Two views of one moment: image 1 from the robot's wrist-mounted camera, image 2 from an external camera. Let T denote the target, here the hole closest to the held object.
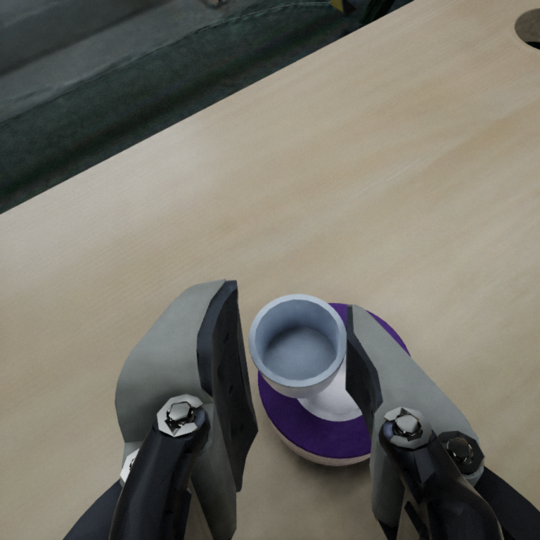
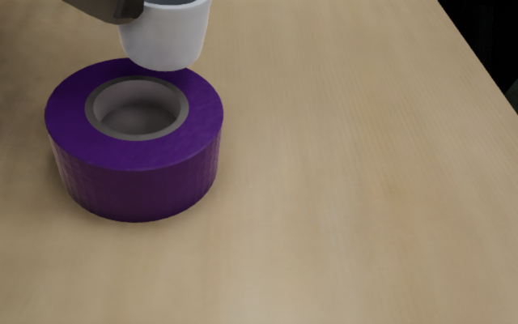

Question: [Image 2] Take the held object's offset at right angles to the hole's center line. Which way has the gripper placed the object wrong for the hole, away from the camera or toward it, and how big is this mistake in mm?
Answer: Away from the camera, 10 mm.
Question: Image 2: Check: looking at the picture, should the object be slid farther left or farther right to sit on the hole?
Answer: Farther left
